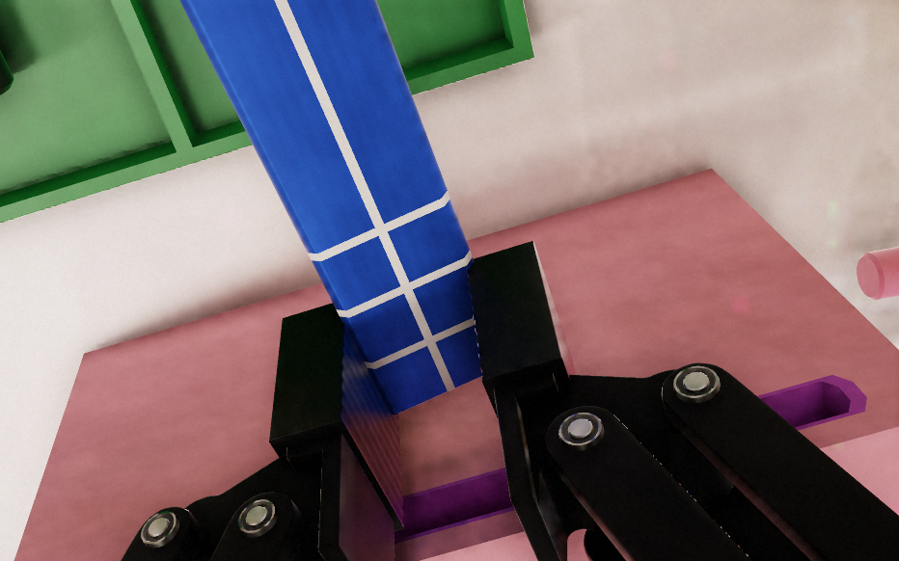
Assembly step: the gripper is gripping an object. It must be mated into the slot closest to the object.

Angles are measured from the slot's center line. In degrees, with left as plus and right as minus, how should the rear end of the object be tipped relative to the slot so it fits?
-5°
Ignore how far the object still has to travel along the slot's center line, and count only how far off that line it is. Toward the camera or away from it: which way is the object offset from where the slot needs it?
Away
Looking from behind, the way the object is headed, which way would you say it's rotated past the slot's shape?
Counterclockwise.
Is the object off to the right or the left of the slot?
It's off to the right.
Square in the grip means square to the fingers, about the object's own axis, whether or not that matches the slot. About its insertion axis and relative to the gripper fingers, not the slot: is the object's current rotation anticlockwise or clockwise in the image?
anticlockwise
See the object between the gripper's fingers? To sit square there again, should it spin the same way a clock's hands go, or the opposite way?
It should spin the same way as a clock's hands, by 13°.
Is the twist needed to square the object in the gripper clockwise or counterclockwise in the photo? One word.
clockwise
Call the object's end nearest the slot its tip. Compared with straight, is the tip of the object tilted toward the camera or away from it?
The tip is tilted 5° away from the camera.
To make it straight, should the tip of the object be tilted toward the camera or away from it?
The tip should be tilted 5° toward the camera.
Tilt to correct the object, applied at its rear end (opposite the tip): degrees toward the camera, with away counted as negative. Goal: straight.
-5°
